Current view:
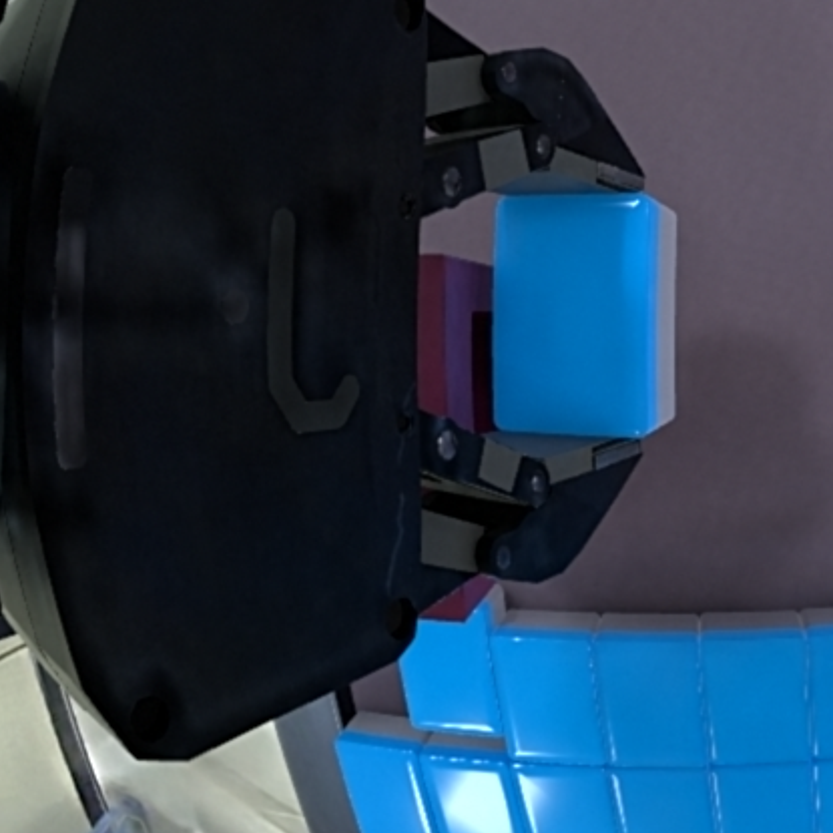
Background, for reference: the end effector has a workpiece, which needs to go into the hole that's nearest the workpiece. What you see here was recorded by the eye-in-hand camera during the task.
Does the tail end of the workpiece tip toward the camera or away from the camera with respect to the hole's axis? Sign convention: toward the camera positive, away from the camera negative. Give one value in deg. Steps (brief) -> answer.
If it were straight, the workpiece would be seen about 75° from end-on
It's seen about 65° from end-on
Its tail end leans 75 - 65 = 10° toward the camera, so its leading end points away from the camera
So: 10

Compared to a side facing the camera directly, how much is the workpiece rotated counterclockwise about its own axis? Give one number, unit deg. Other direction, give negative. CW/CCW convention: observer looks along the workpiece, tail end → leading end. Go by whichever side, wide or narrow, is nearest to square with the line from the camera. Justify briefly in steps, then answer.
Across its leading end, its midline runs from [517, 421] to [519, 205]
Square to the camera, that would run from [517, 421] to [519, 205]
So it's rolled about 0°
So: 0

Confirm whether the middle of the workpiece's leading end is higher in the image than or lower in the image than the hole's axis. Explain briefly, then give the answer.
Leading end at [516, 313], hole at [491, 423]
Gap along the axis ≈ 7.0 mm
Pushed straight in, it lands at [488, 313]
Its miss has a component of 110.6 px up in the image
Scale that way ≈ 4.26 px/mm
Offset = 110.6 / 4.26 = 26.0 mm
So: higher

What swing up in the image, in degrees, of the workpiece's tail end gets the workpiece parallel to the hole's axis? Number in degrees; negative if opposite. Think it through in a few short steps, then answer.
Leading end at [516, 313]
30 mm back along its center line: [635, 315]
If it were straight, that would be at [639, 314]
The difference has a component of 3.0 px down in the image
At about 4.38 px/mm, that's 3.0 / 4.38 = 0.7 mm
Its tail end leans asin(0.7 / 30) = 1° that way, so its leading end points up in the image
So: 1

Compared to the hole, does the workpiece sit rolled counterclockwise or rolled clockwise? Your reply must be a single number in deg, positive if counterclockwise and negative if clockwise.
0
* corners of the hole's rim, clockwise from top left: [470, 310], [505, 311], [513, 517], [482, 548]
